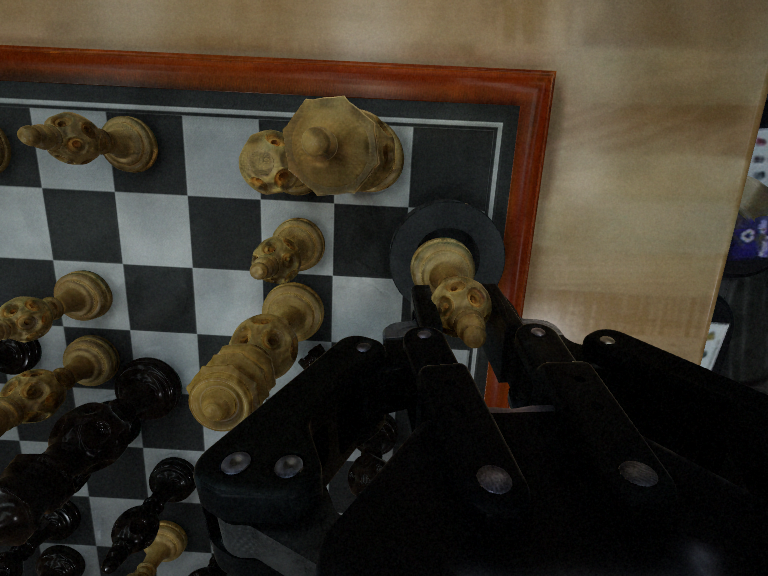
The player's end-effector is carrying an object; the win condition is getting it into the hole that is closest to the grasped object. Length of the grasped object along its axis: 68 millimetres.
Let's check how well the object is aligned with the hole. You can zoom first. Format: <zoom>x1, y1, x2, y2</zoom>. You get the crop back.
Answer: <zoom>310, 160, 530, 380</zoom>
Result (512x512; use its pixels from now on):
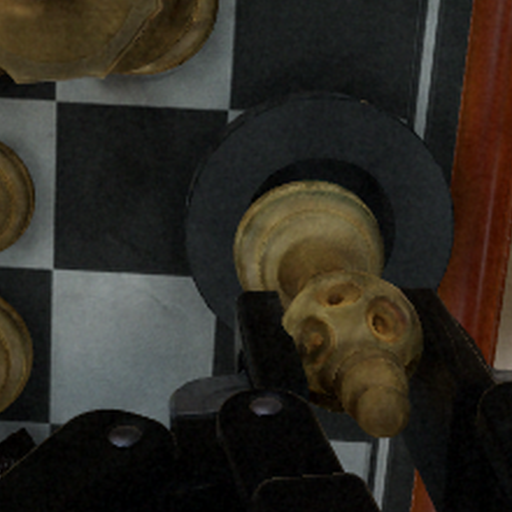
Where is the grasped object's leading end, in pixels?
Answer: (304, 248)
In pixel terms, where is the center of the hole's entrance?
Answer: (319, 233)
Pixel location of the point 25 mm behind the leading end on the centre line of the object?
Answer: (328, 298)
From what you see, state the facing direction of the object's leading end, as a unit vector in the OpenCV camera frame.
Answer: [-0.04, -0.38, 0.92]
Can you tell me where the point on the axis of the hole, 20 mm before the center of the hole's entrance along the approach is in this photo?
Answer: (330, 253)
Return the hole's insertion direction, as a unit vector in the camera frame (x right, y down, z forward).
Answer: [0.03, -0.26, 0.97]
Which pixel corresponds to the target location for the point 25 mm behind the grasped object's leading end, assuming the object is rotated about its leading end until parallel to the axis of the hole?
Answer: (318, 279)
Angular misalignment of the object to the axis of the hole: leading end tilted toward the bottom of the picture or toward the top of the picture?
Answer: Up
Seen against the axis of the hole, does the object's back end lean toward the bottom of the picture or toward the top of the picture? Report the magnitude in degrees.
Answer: Down, 8°
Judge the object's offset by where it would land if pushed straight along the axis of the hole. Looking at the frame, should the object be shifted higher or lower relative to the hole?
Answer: Lower
